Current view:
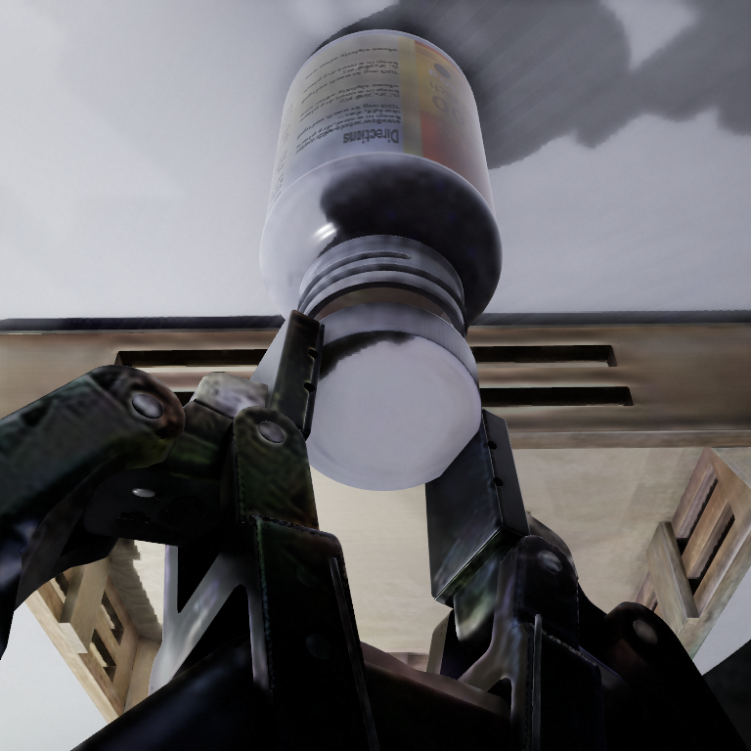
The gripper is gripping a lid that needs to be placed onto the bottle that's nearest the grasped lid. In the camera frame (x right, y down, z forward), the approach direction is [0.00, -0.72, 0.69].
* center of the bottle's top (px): (381, 345)
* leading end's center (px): (382, 385)
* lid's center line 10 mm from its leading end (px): (382, 413)
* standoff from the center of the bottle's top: 6.1 mm
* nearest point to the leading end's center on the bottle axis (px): (381, 366)
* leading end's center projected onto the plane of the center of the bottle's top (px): (382, 364)

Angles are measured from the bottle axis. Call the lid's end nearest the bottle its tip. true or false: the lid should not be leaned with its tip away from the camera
true

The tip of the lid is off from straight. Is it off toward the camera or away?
away

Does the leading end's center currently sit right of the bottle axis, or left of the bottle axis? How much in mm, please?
right, 0.1 mm

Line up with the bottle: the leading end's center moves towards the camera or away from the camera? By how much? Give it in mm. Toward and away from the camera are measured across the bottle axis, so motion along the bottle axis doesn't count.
towards, 5.7 mm

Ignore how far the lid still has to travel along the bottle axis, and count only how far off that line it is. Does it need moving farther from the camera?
No.
